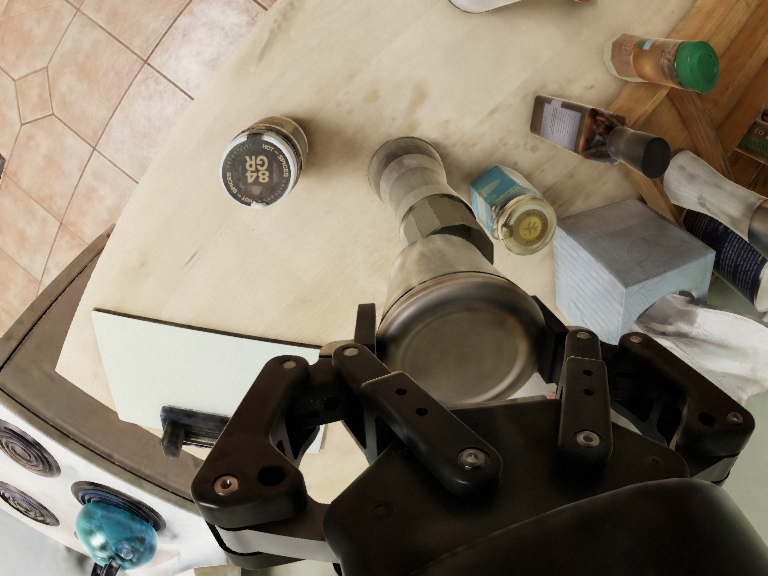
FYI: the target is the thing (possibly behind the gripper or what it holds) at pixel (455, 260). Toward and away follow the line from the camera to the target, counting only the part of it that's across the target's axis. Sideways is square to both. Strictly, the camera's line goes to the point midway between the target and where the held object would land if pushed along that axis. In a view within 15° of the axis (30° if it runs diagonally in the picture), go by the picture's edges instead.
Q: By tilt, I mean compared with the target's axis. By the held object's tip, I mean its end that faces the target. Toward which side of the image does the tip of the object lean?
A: Right
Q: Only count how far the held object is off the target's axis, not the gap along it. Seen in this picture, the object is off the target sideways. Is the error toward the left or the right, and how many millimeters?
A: Toward the left, 11.8 mm
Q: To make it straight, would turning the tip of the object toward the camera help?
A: Yes
